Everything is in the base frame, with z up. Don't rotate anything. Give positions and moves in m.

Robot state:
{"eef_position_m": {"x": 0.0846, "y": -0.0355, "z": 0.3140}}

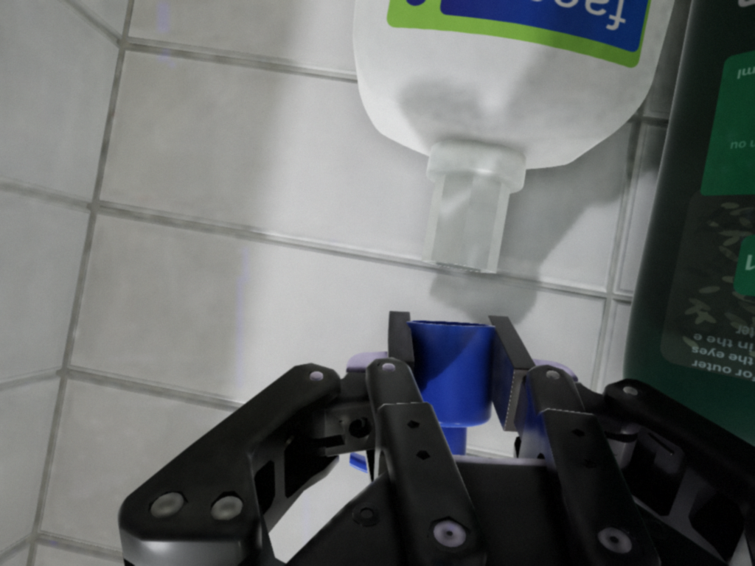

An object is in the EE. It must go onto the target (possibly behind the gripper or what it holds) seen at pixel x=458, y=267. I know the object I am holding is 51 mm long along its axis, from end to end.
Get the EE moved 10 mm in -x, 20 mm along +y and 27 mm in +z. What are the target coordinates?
{"x": 0.0746, "y": -0.0155, "z": 0.3410}
